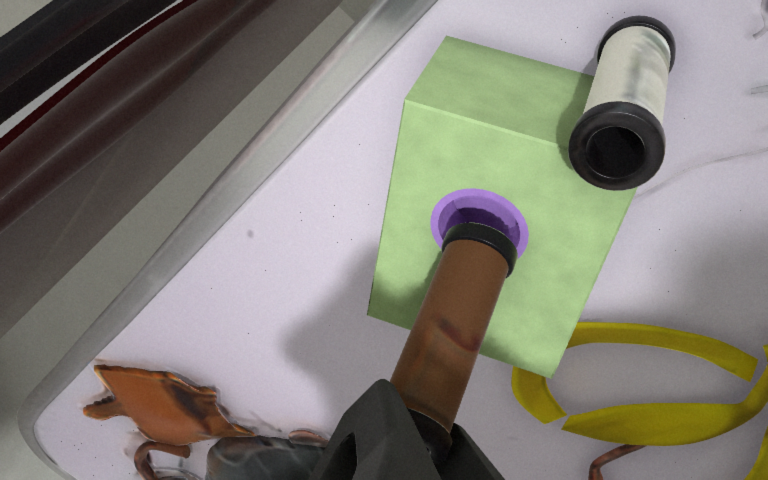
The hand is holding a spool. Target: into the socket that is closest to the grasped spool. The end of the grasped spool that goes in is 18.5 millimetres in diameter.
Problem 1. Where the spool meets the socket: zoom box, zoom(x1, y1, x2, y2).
zoom(320, 120, 680, 480)
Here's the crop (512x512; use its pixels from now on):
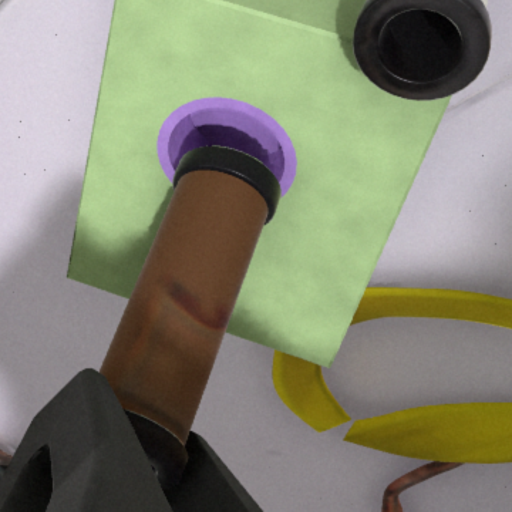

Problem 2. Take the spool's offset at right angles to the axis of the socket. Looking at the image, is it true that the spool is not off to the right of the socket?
No

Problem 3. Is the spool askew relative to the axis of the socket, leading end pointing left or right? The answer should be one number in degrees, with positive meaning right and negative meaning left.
0.6

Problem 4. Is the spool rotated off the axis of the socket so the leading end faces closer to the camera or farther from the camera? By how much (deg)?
16.9° closer

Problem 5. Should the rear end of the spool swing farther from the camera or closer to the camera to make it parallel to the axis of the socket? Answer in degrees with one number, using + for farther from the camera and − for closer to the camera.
-16.9
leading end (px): (230, 178)
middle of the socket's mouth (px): (225, 157)
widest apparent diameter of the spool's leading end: 107 px
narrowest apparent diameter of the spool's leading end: 59 px
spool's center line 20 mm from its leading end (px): (194, 272)
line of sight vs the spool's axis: 56.3°
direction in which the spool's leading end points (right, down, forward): [0.37, -0.77, 0.52]
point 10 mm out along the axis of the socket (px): (212, 190)
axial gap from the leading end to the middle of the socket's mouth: 5.3 mm
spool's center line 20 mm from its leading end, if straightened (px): (203, 252)
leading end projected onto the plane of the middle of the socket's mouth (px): (237, 160)
